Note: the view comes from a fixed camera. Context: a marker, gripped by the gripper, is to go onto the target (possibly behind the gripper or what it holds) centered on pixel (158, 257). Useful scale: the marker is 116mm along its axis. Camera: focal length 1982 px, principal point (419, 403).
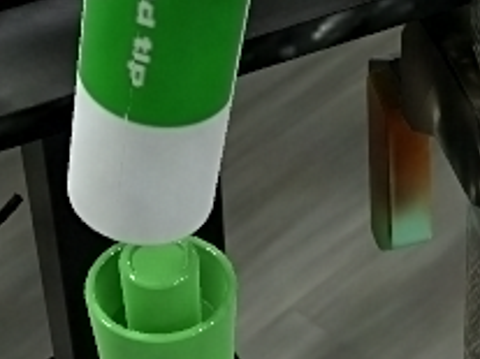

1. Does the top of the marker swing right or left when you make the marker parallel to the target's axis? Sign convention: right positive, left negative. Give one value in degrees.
-9

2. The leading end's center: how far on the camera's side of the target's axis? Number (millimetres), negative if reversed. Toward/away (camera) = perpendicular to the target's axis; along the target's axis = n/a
1.2
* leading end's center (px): (140, 196)
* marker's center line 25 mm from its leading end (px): (163, 31)
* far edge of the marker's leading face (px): (136, 145)
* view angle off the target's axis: 44°
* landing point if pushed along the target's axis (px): (146, 265)
